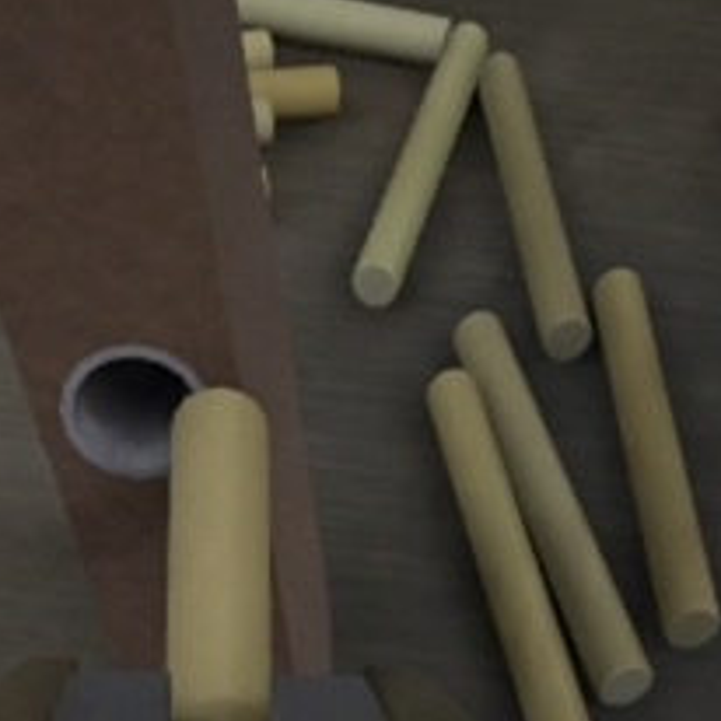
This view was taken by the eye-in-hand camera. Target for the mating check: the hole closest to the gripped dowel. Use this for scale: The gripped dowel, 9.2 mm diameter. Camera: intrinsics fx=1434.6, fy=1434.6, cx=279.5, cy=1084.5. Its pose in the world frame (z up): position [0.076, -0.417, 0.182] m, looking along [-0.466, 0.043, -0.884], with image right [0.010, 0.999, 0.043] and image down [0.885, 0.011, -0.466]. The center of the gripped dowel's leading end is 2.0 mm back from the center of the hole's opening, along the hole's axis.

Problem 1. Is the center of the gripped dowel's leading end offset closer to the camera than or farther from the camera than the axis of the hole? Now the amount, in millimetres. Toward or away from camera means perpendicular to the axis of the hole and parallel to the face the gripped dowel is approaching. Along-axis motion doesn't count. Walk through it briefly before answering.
Leading end at (220, 425), hole at (136, 414)
Gap along the axis ≈ 2.0 mm
Pushed straight in, it lands at (220, 411)
Its miss has a component of 9.2 px closer to the camera
Scale that way ≈ 8.84 px/mm
Offset = 9.2 / 8.84 = 1.0 mm
Answer: 1.0 mm closer

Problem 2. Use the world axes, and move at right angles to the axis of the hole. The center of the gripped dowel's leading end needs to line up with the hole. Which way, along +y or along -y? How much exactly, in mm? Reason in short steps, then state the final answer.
Move right ≈ -8.3 mm, along [0.00, 1.00, -0.05]
Move farther from the camera ≈ 1.0 mm, along [0.00, -0.05, -1.00]
y: -8.3 × 1.0 + 1.0 × -0.05 = -8.4 mm
Answer: 8.4 mm -y

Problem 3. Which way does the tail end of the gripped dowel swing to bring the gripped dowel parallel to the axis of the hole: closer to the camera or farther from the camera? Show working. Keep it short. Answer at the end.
If it were straight, the gripped dowel would be seen about 38° from end-on
It's seen about 42° from end-on
Its tail end leans 42 - 38 = 4° farther from the camera, so its leading end points closer to the camera
Answer: Closer

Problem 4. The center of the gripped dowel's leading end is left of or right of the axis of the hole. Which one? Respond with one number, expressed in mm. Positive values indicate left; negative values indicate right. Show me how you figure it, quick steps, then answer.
Leading end at (220, 425), hole at (136, 414)
Gap along the axis ≈ 2.0 mm
Pushed straight in, it lands at (220, 411)
Its miss has a component of 83.5 px right
Scale that way ≈ 10.12 px/mm
Offset = 83.5 / 10.12 = 8.3 mm
Answer: -8.3

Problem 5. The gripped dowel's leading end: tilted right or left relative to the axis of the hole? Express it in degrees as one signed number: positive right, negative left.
-1

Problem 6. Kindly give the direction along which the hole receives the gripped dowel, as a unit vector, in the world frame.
[-1.00, 0.00, 0.00]

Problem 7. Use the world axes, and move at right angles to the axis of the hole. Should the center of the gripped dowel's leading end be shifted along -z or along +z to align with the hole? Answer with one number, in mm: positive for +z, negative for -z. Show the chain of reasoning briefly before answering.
Move right ≈ -8.3 mm, along [0.00, 1.00, -0.05]
Move farther from the camera ≈ 1.0 mm, along [0.00, -0.05, -1.00]
z: -8.3 × -0.05 + 1.0 × -1.0 = -0.6 mm
Answer: -0.6

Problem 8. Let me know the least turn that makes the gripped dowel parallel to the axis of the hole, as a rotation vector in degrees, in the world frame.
[0, -4, 0]
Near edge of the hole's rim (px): (137, 355)
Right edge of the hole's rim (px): (201, 419)
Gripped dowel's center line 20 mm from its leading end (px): (219, 582)
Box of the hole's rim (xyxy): [72, 356, 199, 468]
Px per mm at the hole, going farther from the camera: 8.8
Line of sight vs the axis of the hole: 37 degrees
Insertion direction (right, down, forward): [-0.01, -0.88, 0.47]
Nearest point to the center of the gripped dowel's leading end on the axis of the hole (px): (135, 428)
